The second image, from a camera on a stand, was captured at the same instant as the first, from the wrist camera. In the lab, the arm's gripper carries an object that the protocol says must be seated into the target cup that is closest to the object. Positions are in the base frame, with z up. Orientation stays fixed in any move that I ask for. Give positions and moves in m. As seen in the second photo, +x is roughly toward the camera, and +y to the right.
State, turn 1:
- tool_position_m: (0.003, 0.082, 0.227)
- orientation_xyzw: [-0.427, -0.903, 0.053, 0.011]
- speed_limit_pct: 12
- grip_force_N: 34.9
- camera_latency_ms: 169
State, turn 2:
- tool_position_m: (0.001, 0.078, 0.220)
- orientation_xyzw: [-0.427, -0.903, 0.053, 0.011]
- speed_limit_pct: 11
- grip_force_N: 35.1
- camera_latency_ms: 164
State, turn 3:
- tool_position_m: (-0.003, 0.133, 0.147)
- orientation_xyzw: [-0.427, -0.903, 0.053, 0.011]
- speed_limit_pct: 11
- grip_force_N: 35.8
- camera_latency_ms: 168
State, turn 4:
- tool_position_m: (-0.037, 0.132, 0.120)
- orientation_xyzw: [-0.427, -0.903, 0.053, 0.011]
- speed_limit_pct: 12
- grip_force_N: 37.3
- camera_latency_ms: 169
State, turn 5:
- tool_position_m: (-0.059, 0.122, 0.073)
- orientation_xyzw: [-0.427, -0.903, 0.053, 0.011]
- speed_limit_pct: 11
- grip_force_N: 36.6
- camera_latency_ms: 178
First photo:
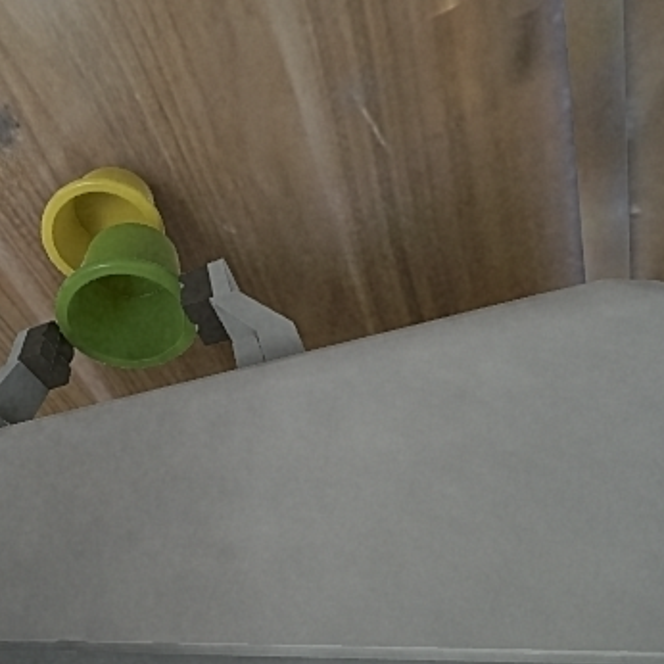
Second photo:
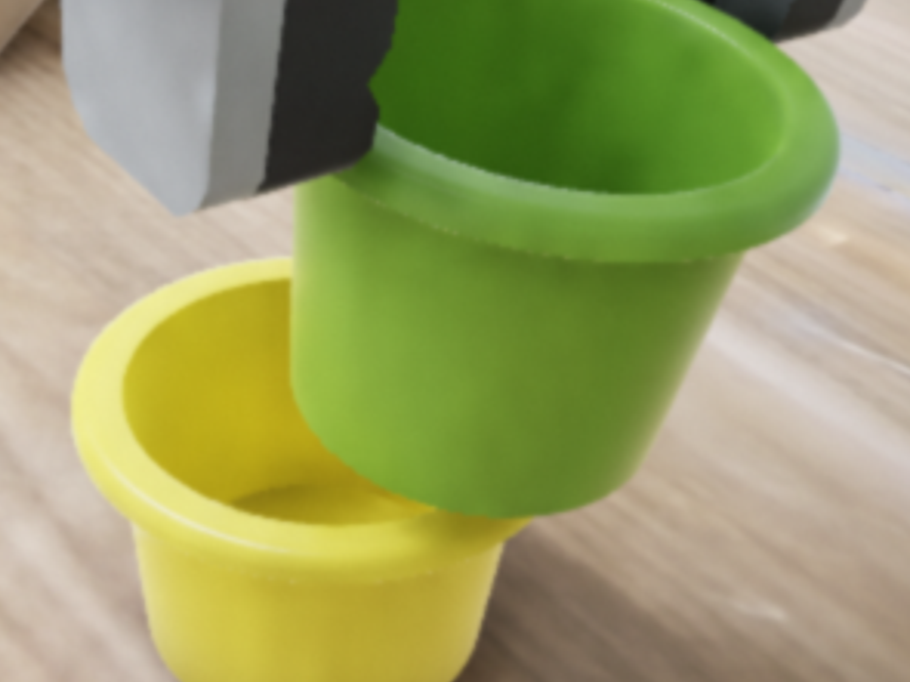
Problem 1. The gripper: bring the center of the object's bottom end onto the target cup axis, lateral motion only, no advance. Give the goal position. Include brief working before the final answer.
Now at (-0.059, 0.122, 0.073)
Move by (-0.005, -0.015, 0.000)
x: -0.059 - 0.005 = -0.064
y: 0.122 - 0.015 = 0.107
z: 0.073 + 0.000 = 0.073
Final answer: (-0.064, 0.107, 0.073)
